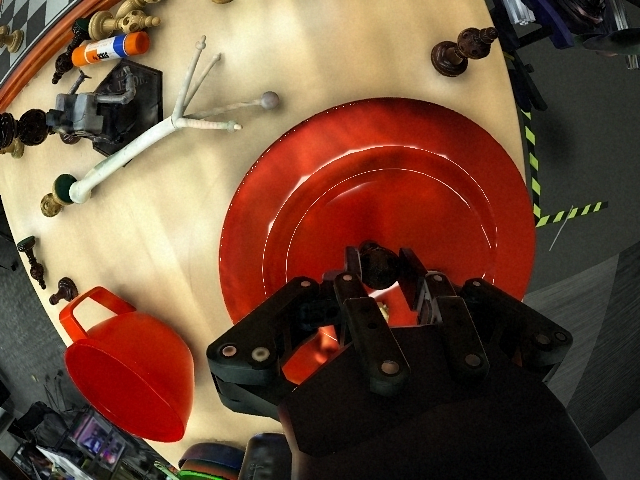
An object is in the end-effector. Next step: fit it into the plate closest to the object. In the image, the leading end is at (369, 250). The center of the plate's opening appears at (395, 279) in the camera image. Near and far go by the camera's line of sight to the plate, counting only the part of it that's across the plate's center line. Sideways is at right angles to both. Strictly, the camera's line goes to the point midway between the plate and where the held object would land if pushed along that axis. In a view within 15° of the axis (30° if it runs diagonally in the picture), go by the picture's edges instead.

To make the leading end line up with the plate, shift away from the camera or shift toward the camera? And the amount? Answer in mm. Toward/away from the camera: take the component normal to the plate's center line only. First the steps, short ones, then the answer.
Leading end at (369, 250), plate at (395, 279)
Gap along the axis ≈ 0.6 mm
Pushed straight in, it lands at (369, 250)
Its miss has a component of 36.8 px toward the camera
Scale that way ≈ 1.25 px/mm
Offset = 36.8 / 1.25 = 29.4 mm
Answer: away, 29.4 mm
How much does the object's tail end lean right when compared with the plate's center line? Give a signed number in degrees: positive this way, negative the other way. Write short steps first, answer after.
Leading end at (369, 250)
30 mm back along its center line: (378, 266)
If it were straight, that would be at (376, 269)
The difference has a component of 2.8 px right
At about 1.7 px/mm, that's 2.8 / 1.7 = 1.6 mm
Its tail end leans asin(1.6 / 30) = 3° that way, so its leading end points left
Answer: 3
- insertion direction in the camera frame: [0.02, -0.33, 0.94]
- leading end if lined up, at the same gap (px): (395, 279)
